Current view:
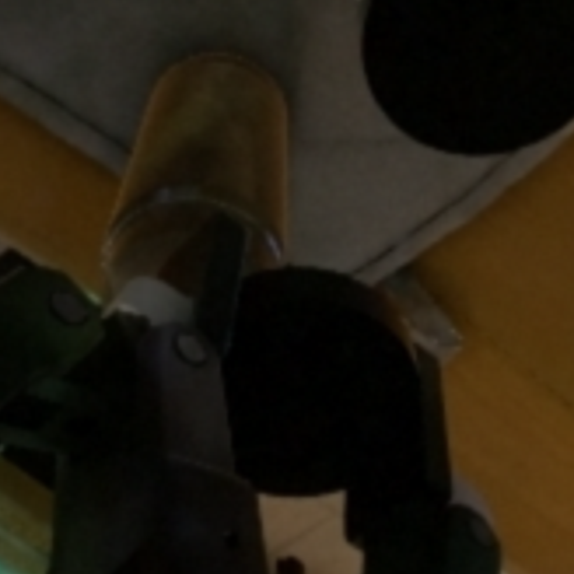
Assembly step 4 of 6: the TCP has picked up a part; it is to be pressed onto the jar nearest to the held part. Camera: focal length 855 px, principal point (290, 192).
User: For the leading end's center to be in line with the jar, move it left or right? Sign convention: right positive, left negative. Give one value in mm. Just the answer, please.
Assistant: -21.8
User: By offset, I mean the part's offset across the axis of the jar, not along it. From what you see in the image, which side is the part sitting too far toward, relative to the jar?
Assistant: The right
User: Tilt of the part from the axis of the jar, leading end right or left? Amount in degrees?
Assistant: left, 1 degree
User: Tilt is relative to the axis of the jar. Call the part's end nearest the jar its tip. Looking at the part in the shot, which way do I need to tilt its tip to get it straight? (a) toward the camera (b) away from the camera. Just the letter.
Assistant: a
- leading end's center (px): (297, 367)
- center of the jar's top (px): (188, 305)
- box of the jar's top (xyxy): [100, 232, 276, 370]
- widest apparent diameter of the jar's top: 176 px
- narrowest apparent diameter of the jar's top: 136 px
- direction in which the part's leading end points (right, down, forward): [-0.02, -0.42, 0.91]
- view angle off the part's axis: 37 degrees
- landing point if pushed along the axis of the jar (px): (296, 306)
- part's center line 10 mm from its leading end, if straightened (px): (297, 407)
